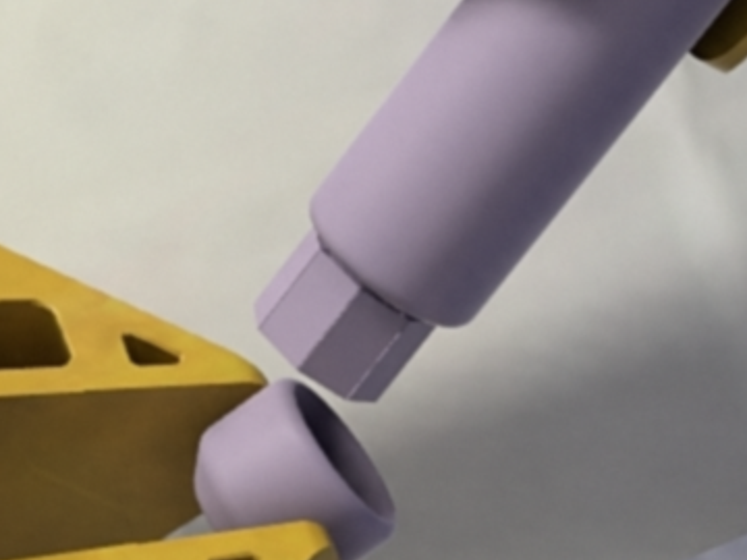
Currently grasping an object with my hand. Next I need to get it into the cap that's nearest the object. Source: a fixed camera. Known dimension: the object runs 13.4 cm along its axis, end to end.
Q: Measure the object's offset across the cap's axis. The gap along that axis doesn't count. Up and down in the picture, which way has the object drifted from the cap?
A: Up

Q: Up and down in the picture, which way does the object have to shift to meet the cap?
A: Down

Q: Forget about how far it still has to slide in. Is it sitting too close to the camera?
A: Yes

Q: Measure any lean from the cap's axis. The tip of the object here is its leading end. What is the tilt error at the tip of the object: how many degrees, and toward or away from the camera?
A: 7° away from the camera

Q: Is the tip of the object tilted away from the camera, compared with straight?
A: Yes

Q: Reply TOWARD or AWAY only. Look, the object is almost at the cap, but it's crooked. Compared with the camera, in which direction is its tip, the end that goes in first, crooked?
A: AWAY

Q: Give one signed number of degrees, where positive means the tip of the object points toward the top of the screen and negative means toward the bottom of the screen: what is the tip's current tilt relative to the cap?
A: -15

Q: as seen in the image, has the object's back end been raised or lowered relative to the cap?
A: it's been raised.
